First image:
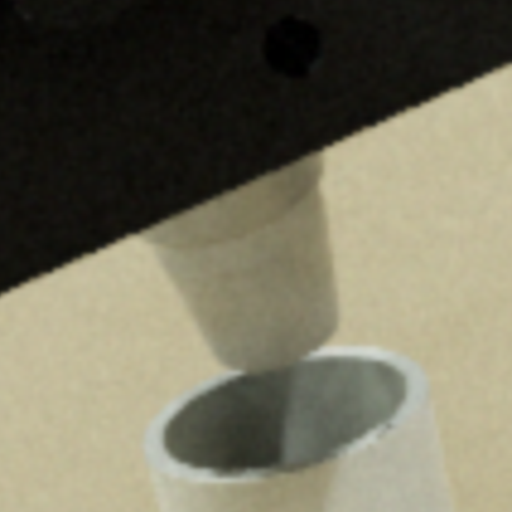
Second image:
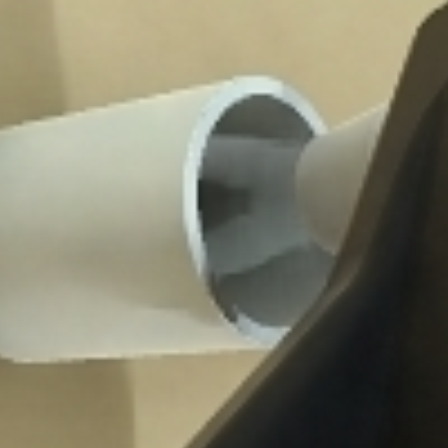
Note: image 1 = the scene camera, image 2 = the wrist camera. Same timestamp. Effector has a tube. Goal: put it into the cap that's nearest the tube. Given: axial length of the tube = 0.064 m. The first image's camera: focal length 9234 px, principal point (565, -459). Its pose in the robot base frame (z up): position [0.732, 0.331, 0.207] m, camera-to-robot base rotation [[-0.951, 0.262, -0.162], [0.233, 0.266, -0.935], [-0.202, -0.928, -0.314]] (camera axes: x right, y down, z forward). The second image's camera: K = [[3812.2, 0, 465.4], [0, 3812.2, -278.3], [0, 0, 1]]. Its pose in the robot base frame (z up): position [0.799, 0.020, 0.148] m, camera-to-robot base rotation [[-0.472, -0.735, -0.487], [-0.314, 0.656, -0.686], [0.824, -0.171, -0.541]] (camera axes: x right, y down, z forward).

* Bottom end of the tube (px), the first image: (281, 345)
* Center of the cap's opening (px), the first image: (285, 413)
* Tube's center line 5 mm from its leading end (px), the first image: (252, 261)
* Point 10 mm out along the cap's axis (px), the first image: (243, 235)
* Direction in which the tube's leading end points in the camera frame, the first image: [0.28, 0.89, 0.37]
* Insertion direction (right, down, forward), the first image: [0.20, 0.93, 0.31]
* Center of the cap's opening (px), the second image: (270, 210)
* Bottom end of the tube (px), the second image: (329, 195)
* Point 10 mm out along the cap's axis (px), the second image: (417, 191)
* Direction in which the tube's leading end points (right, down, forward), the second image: [-0.76, 0.21, 0.61]
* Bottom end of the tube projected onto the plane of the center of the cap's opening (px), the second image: (285, 200)
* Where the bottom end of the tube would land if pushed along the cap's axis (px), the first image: (293, 399)
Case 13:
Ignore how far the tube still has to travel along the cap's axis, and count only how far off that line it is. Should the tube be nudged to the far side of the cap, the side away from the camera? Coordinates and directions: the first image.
No
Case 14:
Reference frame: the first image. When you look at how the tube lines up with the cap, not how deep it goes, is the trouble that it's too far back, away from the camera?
Yes
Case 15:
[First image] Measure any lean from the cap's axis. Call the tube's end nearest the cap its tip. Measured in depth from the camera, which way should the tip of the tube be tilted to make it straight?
Toward the camera
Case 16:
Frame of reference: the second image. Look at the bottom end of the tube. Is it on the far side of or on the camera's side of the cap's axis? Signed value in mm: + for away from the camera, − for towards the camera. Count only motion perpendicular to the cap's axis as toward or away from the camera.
1.5
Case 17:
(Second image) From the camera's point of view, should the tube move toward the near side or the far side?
Toward the near side.
